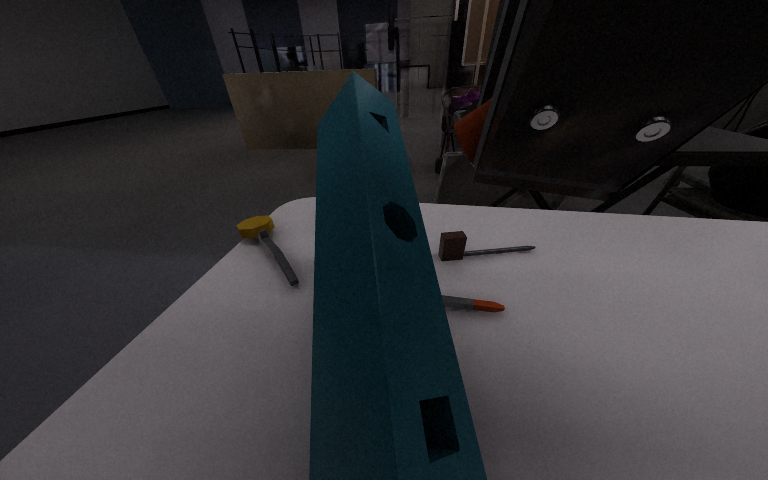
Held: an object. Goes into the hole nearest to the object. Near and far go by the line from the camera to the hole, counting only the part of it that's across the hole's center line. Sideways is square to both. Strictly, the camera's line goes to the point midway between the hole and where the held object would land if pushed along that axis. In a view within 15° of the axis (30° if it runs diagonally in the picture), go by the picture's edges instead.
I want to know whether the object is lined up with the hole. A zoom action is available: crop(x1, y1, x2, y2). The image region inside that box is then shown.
crop(280, 70, 510, 300)
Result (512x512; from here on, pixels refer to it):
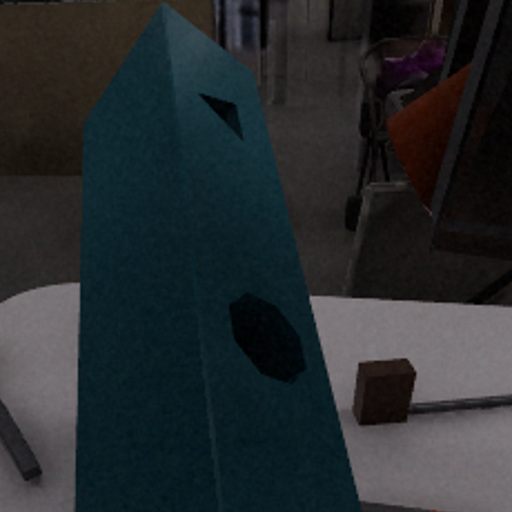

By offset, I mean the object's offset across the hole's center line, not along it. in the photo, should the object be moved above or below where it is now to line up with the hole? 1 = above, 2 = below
2

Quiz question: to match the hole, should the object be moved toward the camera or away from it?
Away from it

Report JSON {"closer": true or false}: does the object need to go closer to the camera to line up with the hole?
{"closer": false}

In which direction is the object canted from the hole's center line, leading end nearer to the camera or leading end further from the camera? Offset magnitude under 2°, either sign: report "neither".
Nearer

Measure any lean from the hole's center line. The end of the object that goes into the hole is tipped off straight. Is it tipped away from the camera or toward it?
toward

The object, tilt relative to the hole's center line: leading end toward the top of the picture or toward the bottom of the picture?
Up

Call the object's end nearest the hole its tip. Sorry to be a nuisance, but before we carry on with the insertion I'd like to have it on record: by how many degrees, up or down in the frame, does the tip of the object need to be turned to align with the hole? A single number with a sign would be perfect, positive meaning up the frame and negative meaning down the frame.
-8.6°
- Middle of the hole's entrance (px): (268, 337)
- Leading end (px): (413, 172)
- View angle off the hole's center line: 57.7°
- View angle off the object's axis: 83.0°
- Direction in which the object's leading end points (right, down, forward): [-0.77, 0.38, 0.52]

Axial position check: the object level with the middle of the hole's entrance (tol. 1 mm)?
No
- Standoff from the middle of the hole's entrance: 29 mm
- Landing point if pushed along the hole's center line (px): (241, 313)
